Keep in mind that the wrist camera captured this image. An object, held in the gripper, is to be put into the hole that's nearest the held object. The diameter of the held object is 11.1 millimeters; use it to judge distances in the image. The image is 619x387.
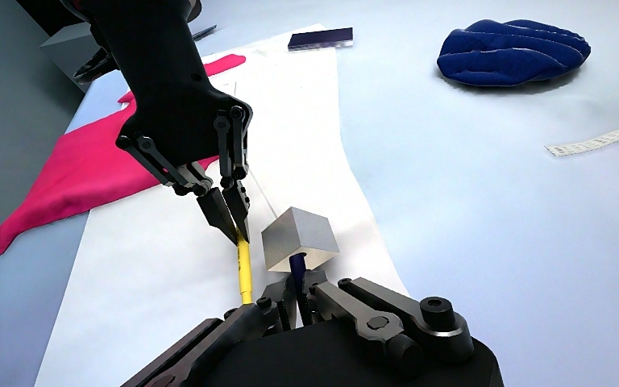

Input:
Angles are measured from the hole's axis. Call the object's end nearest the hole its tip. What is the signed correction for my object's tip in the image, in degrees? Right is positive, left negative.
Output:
-2.7°

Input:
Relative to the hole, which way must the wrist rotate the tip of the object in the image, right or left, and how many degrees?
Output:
Left, 2.7 degrees

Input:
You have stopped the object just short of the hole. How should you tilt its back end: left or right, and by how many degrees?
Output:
Right, 2.7°

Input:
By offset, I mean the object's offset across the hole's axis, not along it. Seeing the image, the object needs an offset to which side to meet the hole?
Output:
The right

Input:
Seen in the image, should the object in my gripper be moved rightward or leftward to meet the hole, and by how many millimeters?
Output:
Rightward, 2.7 mm

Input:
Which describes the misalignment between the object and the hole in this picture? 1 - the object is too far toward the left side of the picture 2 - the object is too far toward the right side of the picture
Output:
1

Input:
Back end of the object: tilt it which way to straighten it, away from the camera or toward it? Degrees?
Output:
Toward the camera, 7.6°

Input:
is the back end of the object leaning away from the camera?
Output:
yes

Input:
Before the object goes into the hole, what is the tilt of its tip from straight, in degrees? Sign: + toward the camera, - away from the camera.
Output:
+7.6°

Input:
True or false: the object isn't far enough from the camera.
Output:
True

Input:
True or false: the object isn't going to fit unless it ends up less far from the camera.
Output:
False

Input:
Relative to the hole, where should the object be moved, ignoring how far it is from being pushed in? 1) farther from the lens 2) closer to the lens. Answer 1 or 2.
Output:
1
